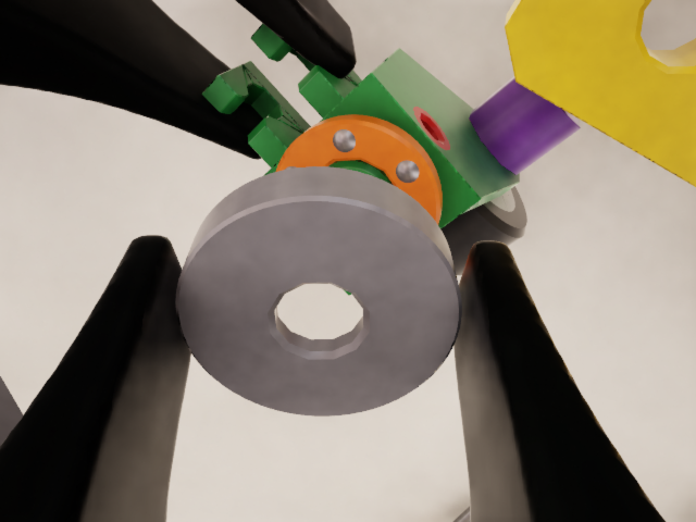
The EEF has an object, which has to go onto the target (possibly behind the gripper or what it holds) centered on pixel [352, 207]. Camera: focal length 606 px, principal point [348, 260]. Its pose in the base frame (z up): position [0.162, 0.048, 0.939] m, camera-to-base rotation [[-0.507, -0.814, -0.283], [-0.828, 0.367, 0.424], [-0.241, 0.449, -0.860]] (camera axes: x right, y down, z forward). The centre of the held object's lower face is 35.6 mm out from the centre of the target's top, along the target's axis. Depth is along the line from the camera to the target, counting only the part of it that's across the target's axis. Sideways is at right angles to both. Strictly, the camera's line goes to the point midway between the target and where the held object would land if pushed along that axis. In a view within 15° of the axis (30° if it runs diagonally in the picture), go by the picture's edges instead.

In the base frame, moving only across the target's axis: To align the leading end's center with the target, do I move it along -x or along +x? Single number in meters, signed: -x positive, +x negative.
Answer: -0.0017
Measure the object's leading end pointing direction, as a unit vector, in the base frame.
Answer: [0.23, 0.14, -0.96]
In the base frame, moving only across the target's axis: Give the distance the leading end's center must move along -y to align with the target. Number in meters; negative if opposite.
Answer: -0.0023
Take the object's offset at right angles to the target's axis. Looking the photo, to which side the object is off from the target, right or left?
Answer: Right
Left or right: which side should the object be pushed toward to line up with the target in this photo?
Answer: left
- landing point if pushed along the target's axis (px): [364, 209]
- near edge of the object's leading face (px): [385, 179]
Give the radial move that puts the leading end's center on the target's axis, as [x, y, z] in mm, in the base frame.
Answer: [1.7, 2.3, 0.0]
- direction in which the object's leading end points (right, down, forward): [0.00, -0.57, 0.82]
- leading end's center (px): [321, 284]
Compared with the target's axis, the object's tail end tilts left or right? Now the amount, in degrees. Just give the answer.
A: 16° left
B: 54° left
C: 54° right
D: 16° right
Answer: D
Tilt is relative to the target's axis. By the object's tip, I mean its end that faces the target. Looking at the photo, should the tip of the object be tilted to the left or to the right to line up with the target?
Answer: To the right.
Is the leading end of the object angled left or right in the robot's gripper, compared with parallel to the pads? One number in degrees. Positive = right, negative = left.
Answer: 0
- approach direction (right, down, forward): [0.24, -0.45, 0.86]
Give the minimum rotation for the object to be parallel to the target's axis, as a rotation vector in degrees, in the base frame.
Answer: [-8, 14, 0]
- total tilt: 16°
